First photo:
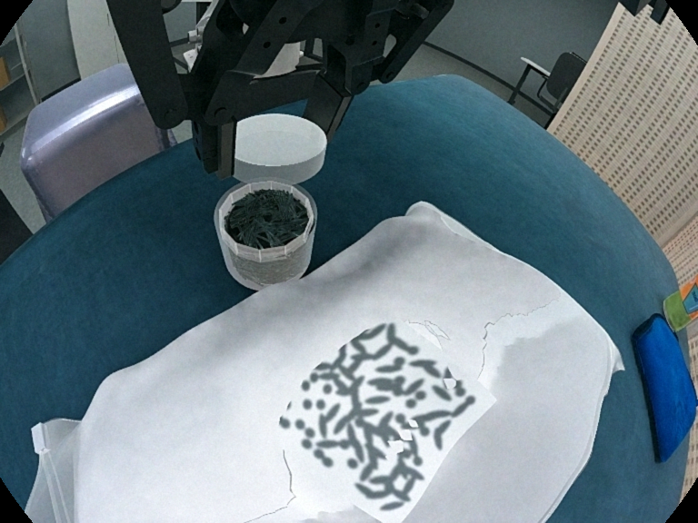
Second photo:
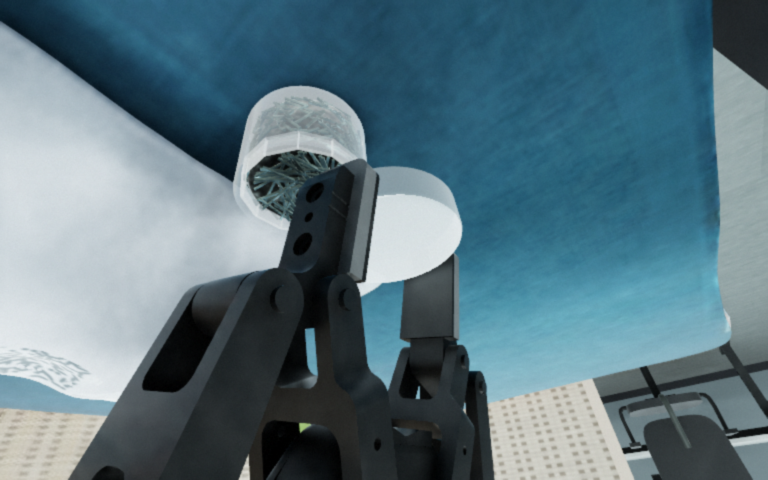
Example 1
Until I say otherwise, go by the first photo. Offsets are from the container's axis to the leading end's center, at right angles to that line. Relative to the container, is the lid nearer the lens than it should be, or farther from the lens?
Farther
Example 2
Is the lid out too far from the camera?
Yes
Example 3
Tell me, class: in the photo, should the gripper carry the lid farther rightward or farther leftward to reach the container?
It should carry it farther leftward.
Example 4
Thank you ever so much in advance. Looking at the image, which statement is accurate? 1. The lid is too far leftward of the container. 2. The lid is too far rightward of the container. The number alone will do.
2
